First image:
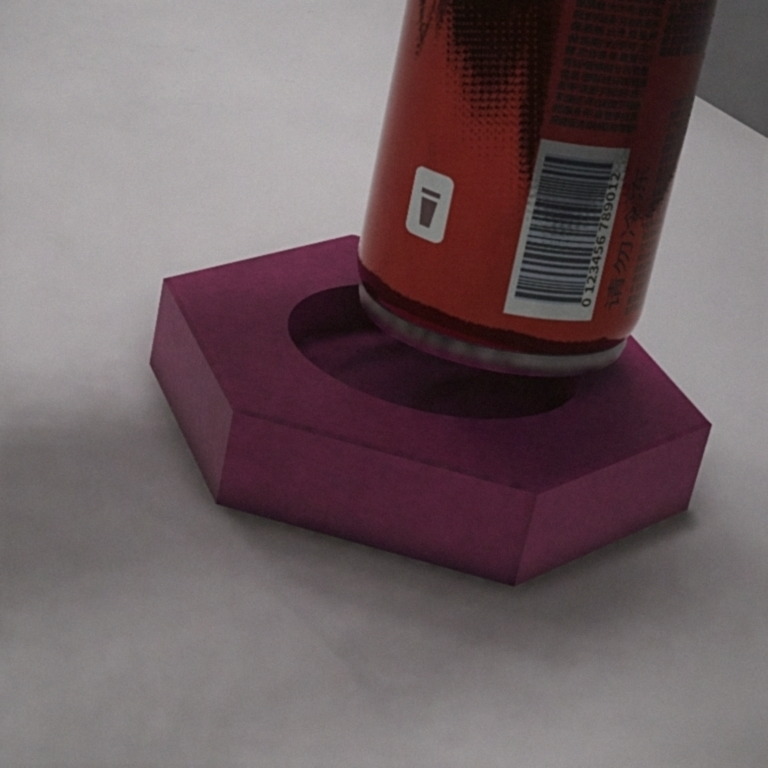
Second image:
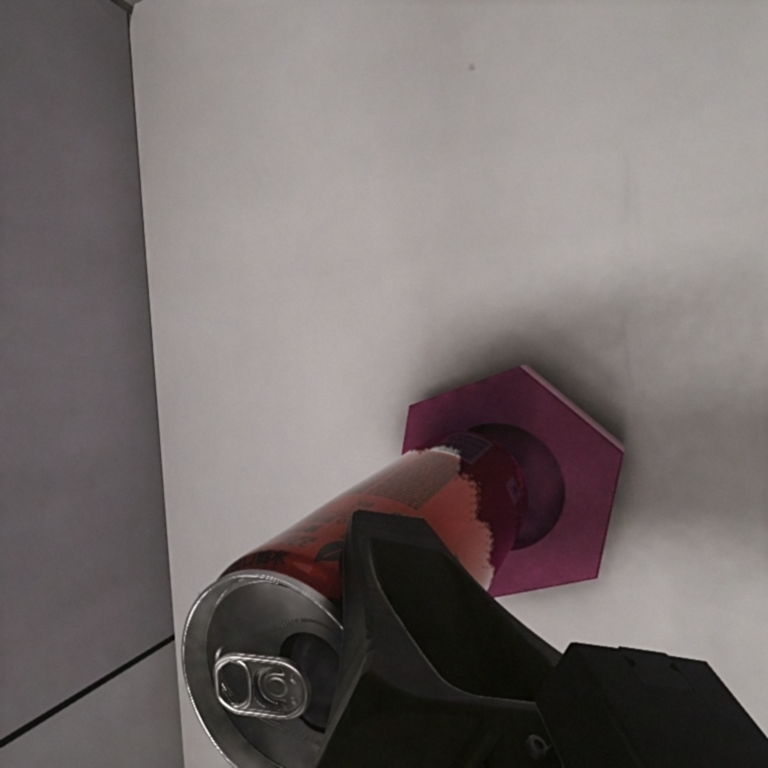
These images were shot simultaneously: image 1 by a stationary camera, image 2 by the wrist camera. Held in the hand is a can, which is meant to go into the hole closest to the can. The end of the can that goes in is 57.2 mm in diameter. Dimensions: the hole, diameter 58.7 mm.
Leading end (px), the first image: (489, 326)
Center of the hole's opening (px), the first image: (434, 347)
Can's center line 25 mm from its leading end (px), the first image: (515, 206)
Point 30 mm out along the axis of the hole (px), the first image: (466, 207)
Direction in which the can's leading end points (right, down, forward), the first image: [-0.18, 0.92, 0.35]
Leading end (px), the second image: (469, 487)
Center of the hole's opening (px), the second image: (497, 487)
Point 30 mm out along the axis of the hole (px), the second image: (481, 504)
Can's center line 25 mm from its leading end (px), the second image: (451, 505)
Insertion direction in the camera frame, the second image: [0.40, -0.06, 0.91]
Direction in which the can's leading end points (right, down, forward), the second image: [0.43, -0.14, 0.89]
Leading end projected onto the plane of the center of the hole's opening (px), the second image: (471, 485)
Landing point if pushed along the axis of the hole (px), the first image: (485, 344)

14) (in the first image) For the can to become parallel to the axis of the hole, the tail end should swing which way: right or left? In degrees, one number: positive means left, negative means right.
-1

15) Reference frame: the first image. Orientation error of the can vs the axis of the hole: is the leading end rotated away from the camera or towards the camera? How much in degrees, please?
4 degrees towards

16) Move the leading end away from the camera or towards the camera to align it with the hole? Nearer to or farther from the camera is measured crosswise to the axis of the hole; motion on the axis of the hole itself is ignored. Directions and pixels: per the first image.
Towards

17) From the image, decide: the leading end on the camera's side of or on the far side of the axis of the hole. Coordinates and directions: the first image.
Far side

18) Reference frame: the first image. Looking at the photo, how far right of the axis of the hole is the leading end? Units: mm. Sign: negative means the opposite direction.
10

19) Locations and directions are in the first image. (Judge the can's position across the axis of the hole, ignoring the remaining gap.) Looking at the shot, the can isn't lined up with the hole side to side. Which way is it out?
Right

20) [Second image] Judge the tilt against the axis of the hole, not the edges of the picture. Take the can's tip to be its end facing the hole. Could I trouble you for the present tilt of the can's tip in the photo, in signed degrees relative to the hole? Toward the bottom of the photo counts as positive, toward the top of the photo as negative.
-4°
